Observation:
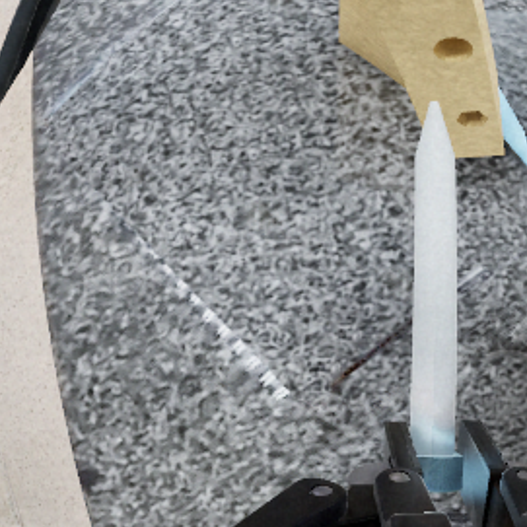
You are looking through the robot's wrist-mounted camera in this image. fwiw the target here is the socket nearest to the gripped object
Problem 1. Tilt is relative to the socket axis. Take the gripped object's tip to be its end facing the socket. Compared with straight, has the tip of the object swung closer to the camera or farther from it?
closer

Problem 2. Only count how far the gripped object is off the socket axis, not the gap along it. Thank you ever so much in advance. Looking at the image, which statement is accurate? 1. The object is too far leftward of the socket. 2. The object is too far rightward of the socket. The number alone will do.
1

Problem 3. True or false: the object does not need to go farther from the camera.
False

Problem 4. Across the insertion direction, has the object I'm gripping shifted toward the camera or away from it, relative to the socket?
It has shifted toward the camera.
